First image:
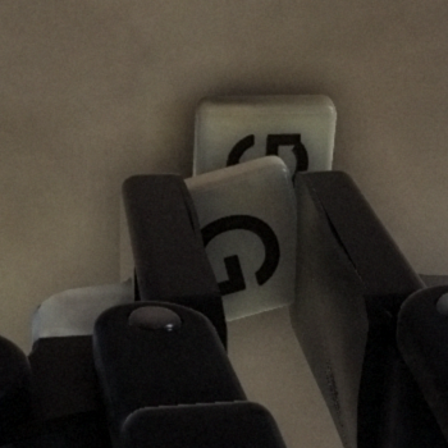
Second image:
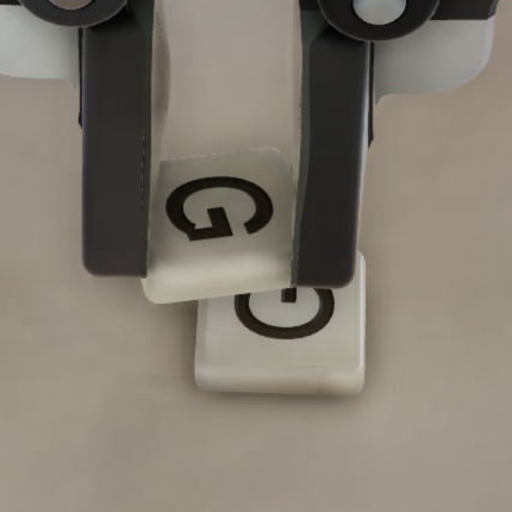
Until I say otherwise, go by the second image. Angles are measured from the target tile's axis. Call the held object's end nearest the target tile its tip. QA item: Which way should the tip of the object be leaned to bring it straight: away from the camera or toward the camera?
The tip should be leaned 10° away from the camera.
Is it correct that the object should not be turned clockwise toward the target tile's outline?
No
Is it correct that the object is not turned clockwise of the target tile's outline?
Yes
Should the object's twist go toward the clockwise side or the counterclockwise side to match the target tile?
clockwise
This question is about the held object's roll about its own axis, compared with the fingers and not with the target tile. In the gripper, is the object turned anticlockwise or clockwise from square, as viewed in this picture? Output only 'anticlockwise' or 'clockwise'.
anticlockwise
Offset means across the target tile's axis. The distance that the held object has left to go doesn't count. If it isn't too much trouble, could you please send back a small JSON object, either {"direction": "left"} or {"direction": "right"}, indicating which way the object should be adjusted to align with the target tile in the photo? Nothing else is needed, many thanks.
{"direction": "right"}
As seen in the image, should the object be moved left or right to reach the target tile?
Right
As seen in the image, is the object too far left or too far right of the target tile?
Too far left
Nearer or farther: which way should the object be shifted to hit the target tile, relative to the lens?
Farther
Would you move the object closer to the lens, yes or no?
No
